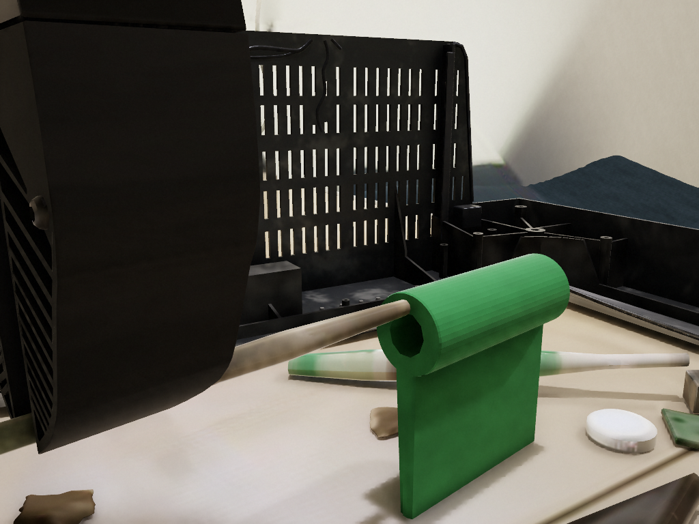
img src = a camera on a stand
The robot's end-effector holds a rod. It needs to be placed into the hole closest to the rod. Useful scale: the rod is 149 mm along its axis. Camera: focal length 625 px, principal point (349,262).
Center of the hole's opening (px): (406,334)
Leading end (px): (404,307)
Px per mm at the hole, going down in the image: 4.0
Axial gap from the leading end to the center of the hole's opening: 0.5 mm
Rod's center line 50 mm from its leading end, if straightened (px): (231,362)
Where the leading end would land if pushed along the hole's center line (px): (406,307)
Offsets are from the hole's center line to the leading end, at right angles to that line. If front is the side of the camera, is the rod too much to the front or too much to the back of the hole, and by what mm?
Too much to the front, 3.2 mm.
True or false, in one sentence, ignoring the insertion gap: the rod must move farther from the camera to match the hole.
True, it must move farther from the camera.
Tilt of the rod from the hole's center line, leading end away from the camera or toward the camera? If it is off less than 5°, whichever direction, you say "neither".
neither
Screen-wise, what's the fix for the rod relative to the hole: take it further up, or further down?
Take it further down on the screen.
